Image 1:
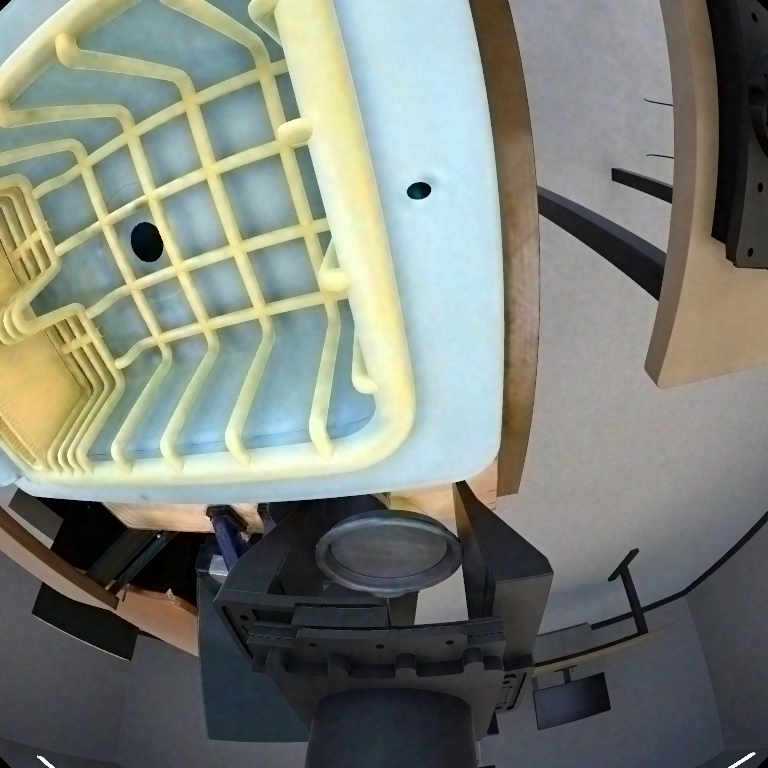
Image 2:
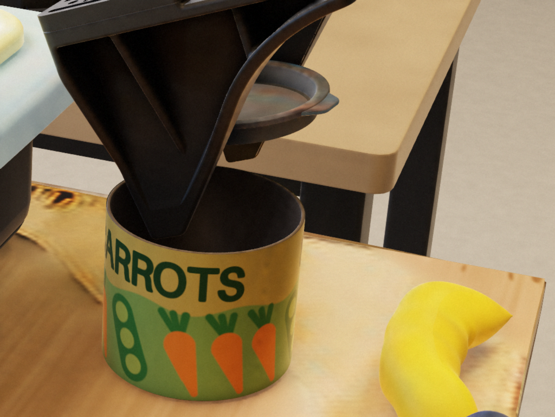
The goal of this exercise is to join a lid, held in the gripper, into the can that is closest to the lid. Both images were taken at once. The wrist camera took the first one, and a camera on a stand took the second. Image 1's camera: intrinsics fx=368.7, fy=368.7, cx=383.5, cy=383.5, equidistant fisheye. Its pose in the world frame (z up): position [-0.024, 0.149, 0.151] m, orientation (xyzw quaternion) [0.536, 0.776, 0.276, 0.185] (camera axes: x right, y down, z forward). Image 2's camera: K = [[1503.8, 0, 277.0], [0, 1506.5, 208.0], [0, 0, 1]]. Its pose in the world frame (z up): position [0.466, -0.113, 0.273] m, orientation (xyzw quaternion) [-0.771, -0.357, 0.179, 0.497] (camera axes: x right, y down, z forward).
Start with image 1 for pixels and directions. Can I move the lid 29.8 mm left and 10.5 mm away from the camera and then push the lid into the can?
No. Swing the lid's rear end 7° away from the camera, pivoting on its leading end. Then make that move, and slide it straight in.
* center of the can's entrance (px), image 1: [328, 519]
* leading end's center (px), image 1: [389, 547]
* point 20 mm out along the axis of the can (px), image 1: [325, 553]
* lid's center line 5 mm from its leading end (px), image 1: [389, 556]
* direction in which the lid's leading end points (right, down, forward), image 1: [0.00, -0.52, 0.85]
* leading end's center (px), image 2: [231, 114]
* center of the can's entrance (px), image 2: [206, 207]
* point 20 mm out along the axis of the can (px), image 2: [209, 151]
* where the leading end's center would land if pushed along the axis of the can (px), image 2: [227, 168]
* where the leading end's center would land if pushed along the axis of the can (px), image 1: [388, 511]
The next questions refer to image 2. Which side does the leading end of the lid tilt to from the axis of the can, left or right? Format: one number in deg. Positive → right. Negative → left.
7
